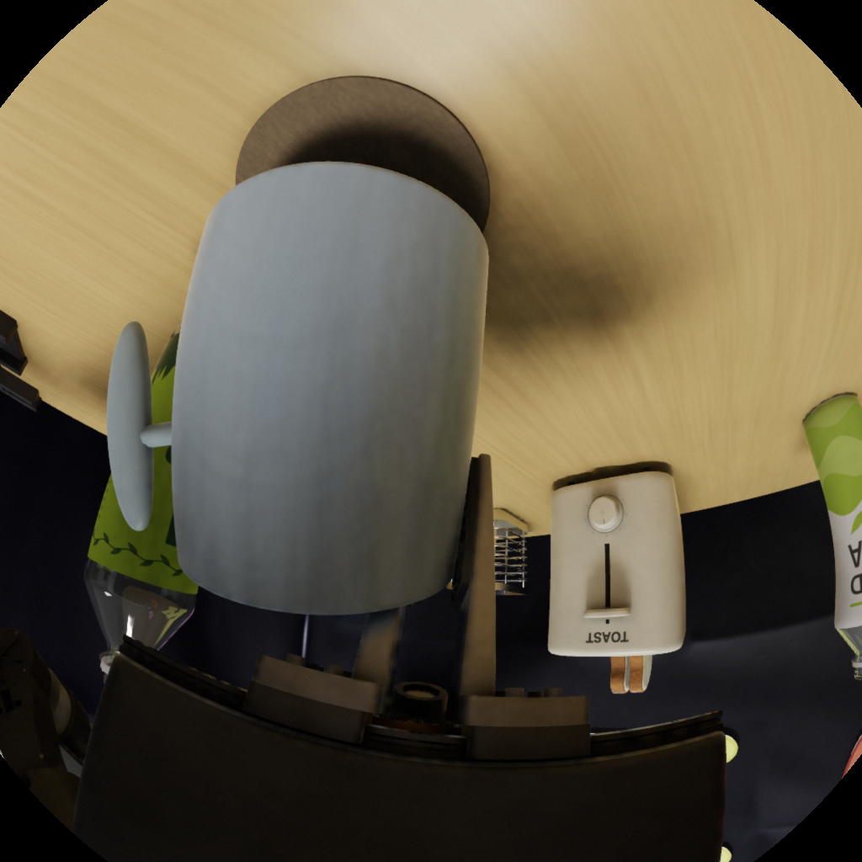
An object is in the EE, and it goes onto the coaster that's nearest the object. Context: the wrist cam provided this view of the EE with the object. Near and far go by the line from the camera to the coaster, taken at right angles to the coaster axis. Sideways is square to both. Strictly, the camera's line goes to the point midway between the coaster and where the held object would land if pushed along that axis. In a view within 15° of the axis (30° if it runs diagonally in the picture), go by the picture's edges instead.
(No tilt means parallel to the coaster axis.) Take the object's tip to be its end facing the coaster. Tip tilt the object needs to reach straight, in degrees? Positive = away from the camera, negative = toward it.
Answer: +19°

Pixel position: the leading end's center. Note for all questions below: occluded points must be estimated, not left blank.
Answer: (344, 256)

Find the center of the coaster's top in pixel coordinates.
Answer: (354, 203)

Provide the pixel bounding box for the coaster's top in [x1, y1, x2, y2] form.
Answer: [234, 77, 489, 297]

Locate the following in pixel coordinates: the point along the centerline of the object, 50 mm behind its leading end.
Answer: (324, 411)

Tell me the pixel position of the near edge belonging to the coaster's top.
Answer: (420, 91)

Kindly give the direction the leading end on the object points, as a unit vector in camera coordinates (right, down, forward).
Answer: [0.06, -0.99, 0.08]

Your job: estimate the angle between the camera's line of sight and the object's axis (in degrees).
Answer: 60 deg

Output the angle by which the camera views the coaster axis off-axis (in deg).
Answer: 32 deg

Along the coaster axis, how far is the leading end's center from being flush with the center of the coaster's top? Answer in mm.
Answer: 33 mm

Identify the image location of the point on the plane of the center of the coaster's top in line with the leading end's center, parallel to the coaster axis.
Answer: (367, 208)

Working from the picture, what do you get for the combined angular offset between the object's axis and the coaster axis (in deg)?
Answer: 23 deg
